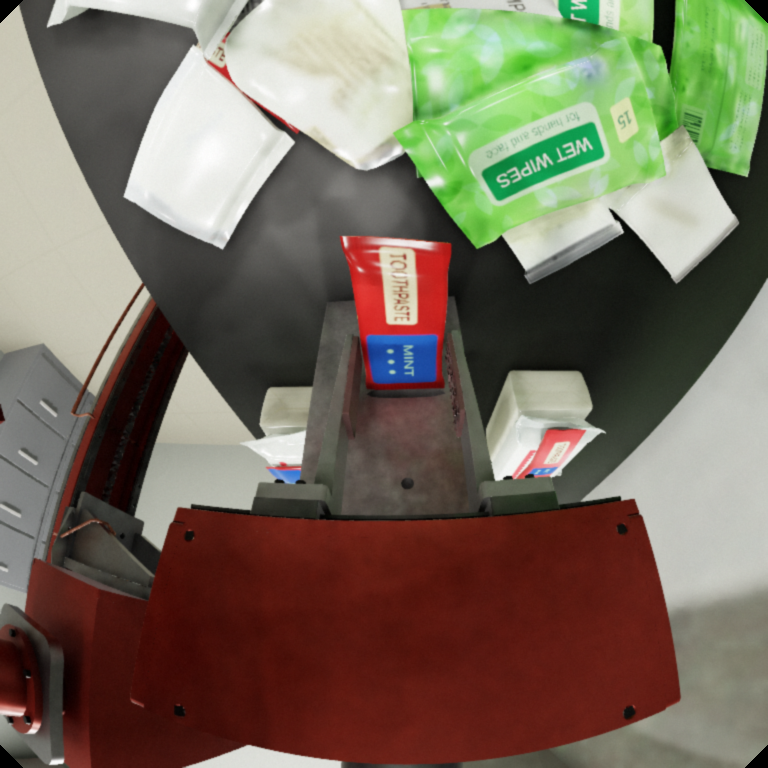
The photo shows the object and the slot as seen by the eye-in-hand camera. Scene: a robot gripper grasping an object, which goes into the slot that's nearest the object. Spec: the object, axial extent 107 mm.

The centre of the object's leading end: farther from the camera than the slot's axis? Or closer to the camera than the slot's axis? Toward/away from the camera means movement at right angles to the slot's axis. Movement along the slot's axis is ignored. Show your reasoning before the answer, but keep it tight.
Leading end at (405, 388), slot at (405, 393)
Gap along the axis ≈ 1.5 mm
Pushed straight in, it lands at (405, 390)
Its miss has a component of 3.3 px farther from the camera
Scale that way ≈ 1.34 px/mm
Offset = 3.3 / 1.34 = 2.5 mm
So: Farther
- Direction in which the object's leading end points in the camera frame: [0.09, 0.59, 0.80]
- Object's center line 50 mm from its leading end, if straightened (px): (402, 331)
